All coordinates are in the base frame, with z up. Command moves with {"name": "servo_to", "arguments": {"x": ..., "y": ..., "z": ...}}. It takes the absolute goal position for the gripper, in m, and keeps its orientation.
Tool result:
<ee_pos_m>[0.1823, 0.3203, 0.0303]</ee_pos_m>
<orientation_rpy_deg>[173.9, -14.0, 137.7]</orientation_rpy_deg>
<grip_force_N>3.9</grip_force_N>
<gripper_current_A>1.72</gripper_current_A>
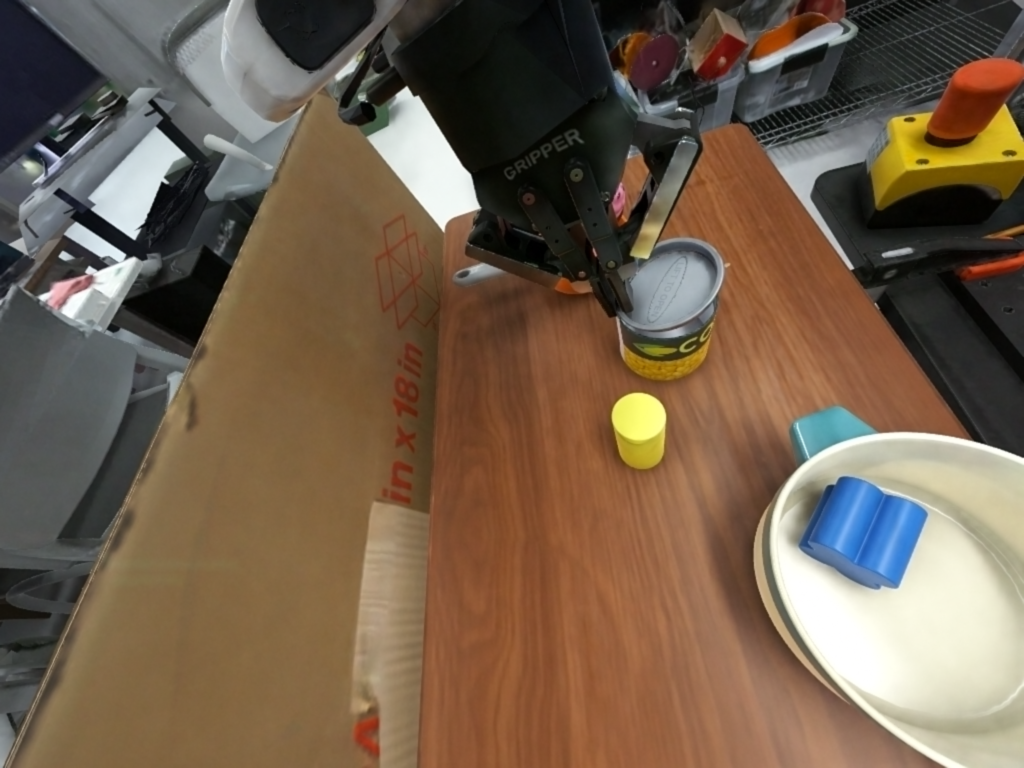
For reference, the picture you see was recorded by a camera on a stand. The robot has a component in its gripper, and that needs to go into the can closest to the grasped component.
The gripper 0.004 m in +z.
{"name": "servo_to", "arguments": {"x": 0.1823, "y": 0.3203, "z": 0.0343}}

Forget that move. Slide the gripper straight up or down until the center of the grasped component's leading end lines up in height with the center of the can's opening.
{"name": "servo_to", "arguments": {"x": 0.1823, "y": 0.3203, "z": 0.0183}}
